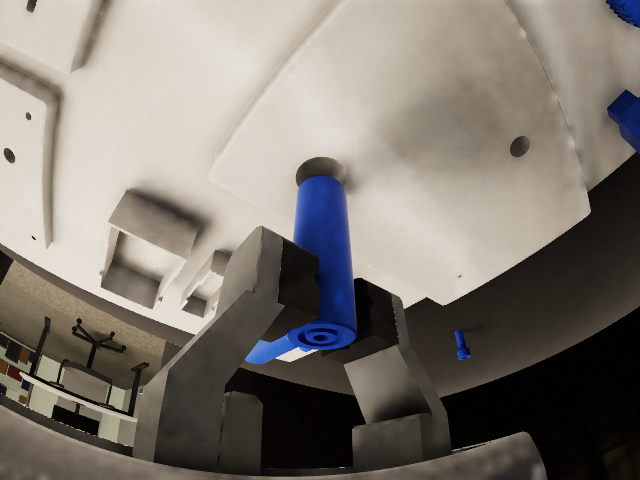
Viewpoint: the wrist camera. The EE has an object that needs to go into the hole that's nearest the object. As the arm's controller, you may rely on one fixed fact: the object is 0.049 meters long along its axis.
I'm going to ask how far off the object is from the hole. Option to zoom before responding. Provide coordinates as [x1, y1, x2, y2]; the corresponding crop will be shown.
[240, 120, 480, 360]
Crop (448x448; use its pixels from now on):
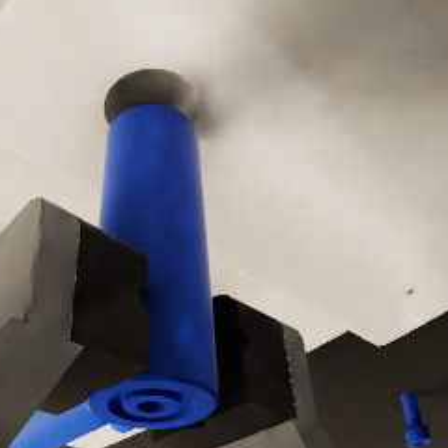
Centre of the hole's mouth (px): (151, 109)
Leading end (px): (152, 139)
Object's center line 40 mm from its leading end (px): (151, 340)
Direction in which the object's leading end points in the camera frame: [0.01, -0.74, 0.67]
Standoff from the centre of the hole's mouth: 4.3 mm
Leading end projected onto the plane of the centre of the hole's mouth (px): (151, 124)
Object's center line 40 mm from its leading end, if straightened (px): (162, 341)
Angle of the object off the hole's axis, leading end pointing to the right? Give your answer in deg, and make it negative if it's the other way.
2
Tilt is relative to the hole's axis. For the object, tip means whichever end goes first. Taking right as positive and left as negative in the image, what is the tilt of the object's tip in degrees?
2°
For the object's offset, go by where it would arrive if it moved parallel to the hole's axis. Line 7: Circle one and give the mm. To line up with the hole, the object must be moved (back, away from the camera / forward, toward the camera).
Forward, toward the camera, 3.5 mm
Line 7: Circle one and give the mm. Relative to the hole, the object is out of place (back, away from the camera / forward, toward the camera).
Back, away from the camera, 3.5 mm
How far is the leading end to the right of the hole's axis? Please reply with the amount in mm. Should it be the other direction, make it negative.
-0.2
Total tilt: 2°
